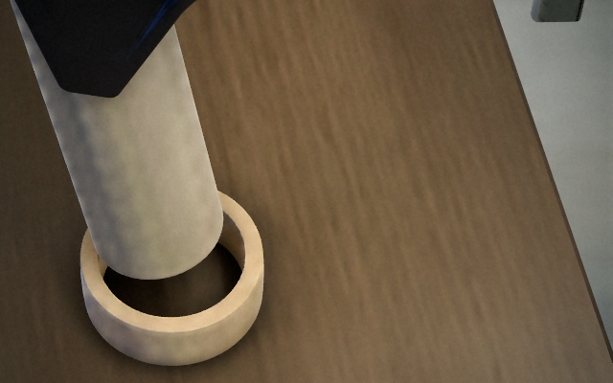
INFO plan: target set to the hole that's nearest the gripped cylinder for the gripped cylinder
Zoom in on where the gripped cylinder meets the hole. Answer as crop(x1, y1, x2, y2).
crop(0, 43, 340, 383)
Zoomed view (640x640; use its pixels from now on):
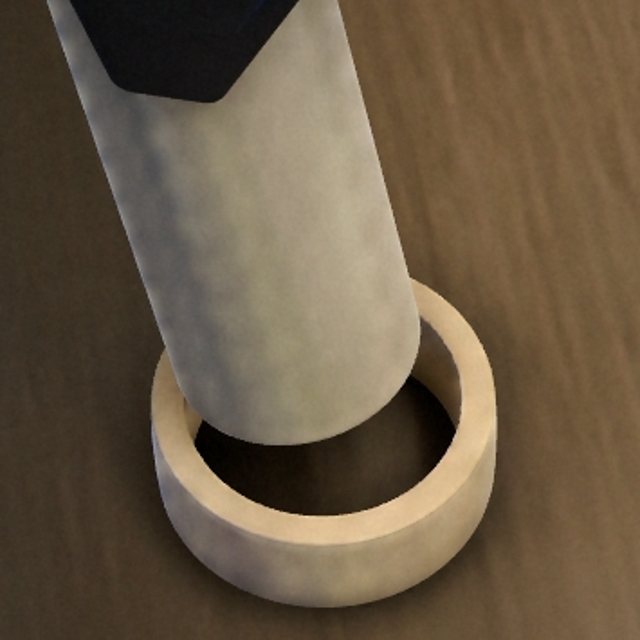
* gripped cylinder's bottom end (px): (298, 346)
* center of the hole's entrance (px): (323, 397)
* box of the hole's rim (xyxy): [185, 284, 459, 513]
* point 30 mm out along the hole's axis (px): (315, 249)
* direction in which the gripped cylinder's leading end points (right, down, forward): [0.12, 0.61, 0.78]
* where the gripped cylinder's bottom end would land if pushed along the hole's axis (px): (299, 371)
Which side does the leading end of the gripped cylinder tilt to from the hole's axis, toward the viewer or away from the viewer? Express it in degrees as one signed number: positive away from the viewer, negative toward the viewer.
-4
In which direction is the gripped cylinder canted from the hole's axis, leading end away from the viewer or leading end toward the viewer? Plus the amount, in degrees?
4 degrees toward
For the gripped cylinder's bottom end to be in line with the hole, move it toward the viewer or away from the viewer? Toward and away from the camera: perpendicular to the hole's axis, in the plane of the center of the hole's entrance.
toward
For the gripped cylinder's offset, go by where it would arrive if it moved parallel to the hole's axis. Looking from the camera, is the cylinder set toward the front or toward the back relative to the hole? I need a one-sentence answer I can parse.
It is set toward the back.
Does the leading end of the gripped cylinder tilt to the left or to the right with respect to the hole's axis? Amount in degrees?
8 degrees right
